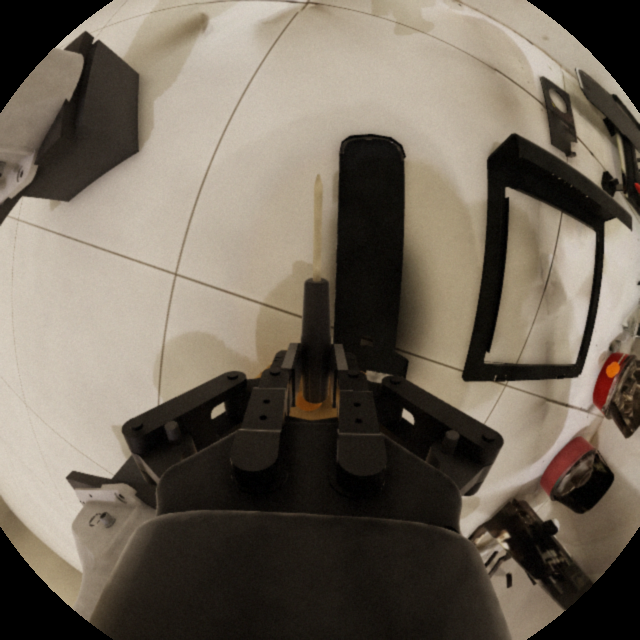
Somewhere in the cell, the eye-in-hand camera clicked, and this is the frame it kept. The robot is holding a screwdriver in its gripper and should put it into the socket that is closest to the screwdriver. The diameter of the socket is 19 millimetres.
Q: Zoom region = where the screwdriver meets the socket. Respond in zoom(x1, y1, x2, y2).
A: zoom(250, 290, 380, 420)
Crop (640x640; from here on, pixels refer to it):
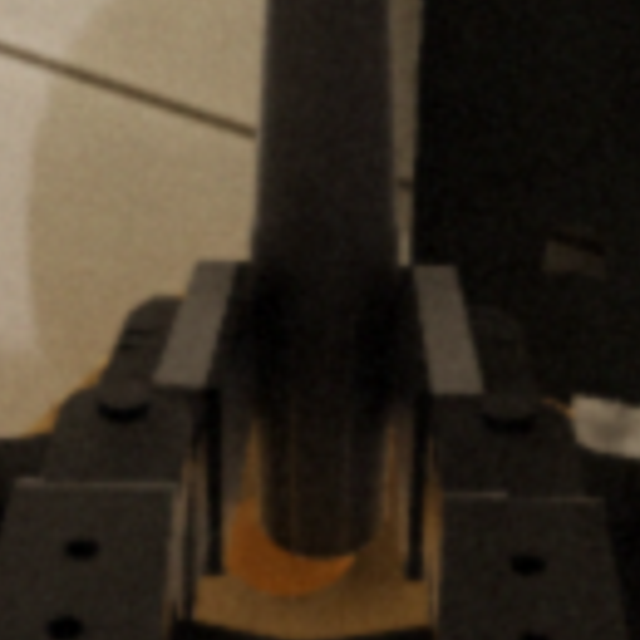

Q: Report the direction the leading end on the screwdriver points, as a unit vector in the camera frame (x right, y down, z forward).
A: [-0.02, 0.89, 0.46]

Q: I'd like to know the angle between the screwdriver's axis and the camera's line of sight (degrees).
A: 46

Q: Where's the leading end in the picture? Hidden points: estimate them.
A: (321, 527)

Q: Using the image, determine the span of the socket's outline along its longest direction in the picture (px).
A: 135

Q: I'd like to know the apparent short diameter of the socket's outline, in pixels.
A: 105

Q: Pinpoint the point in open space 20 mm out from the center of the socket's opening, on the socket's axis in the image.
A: (289, 445)

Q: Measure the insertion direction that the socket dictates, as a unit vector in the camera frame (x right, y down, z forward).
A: [-0.04, 0.83, 0.56]

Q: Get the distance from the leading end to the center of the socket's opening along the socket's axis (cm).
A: 0.28

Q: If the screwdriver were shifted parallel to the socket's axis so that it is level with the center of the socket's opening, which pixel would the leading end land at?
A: (321, 539)

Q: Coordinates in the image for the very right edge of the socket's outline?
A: (356, 542)

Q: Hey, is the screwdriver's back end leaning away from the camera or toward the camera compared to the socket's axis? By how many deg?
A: 7° away

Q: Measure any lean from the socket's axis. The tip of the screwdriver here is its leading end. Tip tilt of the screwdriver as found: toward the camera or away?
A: As found, the tip is tilted 7° toward the camera.

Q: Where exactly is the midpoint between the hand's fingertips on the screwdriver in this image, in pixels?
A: (322, 360)

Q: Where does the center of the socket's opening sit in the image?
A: (287, 540)

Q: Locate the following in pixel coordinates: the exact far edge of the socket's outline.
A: (289, 489)

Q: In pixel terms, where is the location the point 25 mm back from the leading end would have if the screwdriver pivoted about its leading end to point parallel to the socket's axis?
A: (327, 401)

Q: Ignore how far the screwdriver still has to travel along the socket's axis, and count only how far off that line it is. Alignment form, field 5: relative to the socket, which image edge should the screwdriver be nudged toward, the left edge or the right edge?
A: Left edge
